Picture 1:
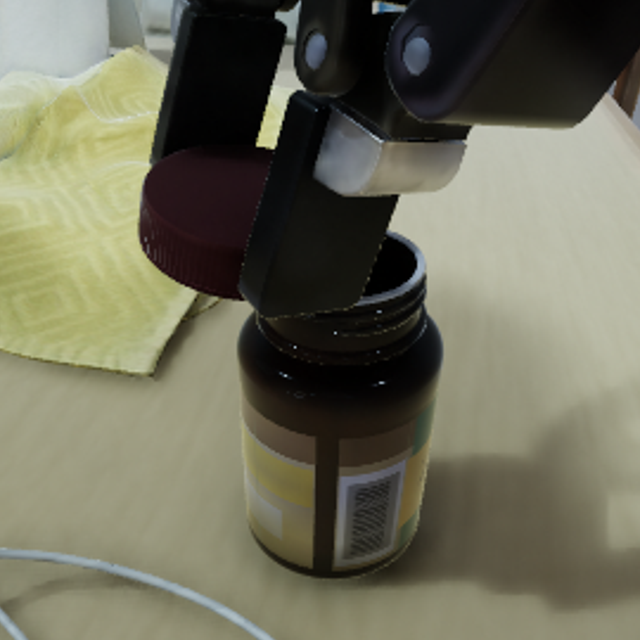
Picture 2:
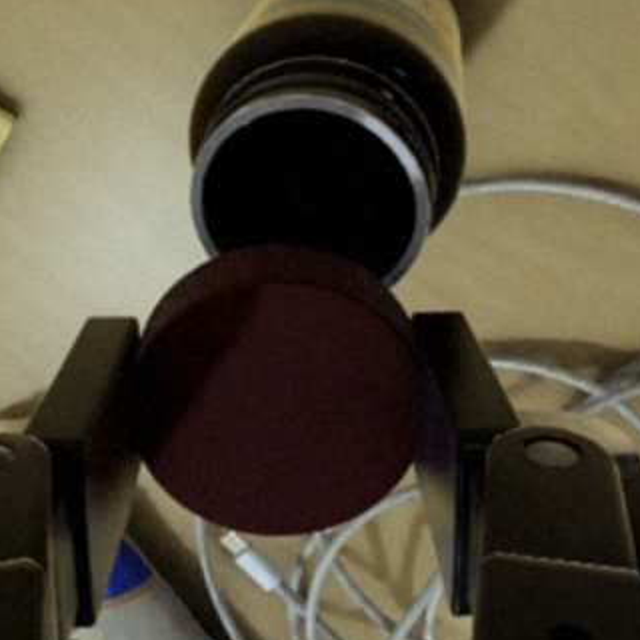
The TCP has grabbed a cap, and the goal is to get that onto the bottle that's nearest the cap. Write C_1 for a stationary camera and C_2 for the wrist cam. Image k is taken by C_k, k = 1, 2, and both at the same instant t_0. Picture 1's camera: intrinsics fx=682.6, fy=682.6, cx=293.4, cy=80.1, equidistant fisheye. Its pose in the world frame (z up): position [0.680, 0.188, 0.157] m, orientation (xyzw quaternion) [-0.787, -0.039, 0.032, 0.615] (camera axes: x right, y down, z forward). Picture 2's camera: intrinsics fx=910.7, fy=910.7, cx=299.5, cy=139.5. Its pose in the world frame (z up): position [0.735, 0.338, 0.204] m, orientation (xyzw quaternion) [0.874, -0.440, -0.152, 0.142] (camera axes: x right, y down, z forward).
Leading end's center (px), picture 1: (243, 236)
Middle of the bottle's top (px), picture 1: (343, 258)
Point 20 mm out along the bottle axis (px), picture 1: (345, 171)
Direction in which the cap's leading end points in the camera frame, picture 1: [-0.13, 0.93, 0.33]
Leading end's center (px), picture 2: (279, 372)
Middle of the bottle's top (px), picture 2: (306, 210)
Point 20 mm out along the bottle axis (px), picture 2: (285, 282)
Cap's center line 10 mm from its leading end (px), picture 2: (278, 414)
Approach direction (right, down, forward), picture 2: [0.14, -0.38, 0.91]
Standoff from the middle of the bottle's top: 9.5 mm
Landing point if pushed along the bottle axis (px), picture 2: (289, 334)
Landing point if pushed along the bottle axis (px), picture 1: (245, 278)

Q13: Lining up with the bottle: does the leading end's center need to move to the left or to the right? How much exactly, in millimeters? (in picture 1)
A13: Right, 20.3 mm

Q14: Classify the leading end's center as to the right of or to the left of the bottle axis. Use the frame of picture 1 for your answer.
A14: Left

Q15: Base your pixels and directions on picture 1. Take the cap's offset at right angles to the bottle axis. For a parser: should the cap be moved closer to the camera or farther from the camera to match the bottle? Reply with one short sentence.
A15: It should be moved farther from the camera.

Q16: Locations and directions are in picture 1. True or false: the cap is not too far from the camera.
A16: True

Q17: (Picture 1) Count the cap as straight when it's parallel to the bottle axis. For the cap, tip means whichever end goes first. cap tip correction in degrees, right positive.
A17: 8

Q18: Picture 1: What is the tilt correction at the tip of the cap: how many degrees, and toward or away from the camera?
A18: 6° toward the camera

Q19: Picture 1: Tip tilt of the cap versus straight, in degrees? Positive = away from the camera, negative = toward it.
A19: +6°
